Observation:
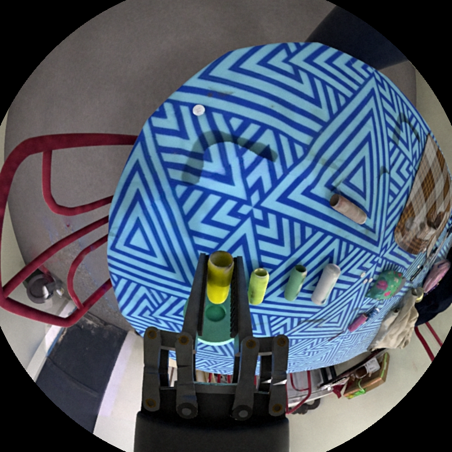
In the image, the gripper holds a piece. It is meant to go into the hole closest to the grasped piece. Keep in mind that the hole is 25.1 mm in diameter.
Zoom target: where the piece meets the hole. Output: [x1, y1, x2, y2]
[160, 230, 280, 350]
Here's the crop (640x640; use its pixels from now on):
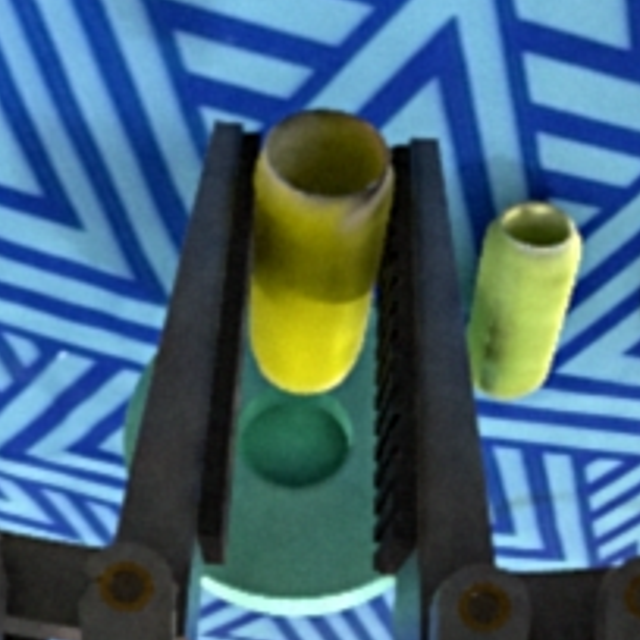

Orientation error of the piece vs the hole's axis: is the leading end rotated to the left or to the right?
Left

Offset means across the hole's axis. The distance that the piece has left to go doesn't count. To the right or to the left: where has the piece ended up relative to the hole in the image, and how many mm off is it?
To the right, 2 mm

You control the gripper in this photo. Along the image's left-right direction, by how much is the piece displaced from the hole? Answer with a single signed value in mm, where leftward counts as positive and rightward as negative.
-2 mm

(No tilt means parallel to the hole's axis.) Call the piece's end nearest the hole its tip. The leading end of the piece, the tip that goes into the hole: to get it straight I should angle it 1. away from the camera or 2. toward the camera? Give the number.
1

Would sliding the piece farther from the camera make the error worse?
Yes

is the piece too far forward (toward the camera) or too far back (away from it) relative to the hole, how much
too far back, 6 mm

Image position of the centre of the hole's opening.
[294, 435]

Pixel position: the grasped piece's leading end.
[304, 351]

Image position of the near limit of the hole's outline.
[295, 488]

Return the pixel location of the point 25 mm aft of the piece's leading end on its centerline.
[312, 279]

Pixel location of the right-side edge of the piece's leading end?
[352, 352]

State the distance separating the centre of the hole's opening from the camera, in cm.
20.5 cm

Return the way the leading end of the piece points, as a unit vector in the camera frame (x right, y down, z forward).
[-0.10, 0.80, 0.59]

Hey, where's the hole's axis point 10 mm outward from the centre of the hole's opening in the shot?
[293, 419]

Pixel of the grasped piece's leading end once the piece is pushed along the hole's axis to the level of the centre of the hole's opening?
[304, 412]

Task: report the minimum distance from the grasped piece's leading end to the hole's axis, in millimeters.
6 mm
